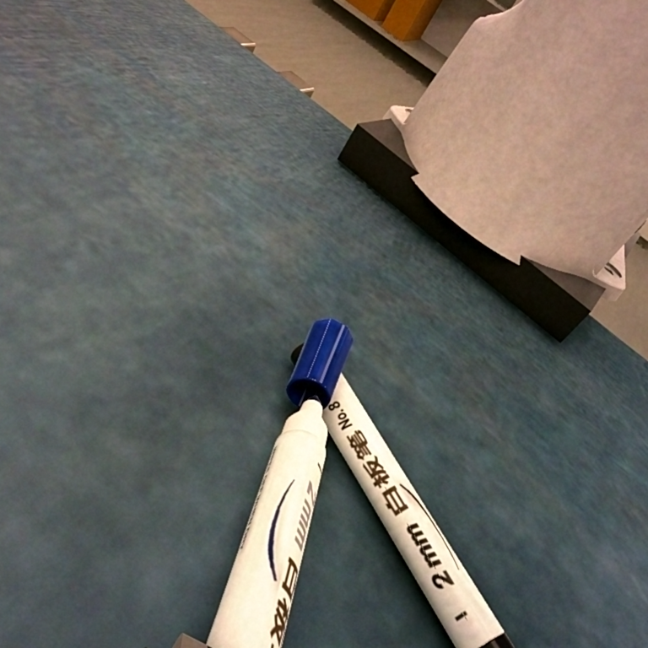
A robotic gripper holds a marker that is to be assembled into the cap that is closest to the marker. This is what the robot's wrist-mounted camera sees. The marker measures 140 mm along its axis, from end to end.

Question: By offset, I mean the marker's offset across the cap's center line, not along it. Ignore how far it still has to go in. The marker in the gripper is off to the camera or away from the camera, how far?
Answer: To the camera, 3 mm.
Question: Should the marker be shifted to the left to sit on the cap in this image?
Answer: Yes
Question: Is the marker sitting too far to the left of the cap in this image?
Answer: No
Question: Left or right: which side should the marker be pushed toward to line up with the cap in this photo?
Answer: left
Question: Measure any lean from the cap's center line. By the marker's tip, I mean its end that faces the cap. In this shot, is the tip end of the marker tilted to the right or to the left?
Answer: It's tilted to the left.
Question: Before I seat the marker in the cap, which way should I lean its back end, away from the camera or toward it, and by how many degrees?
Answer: Away from the camera, by 11 degrees.
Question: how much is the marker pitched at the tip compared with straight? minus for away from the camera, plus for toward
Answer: -11°
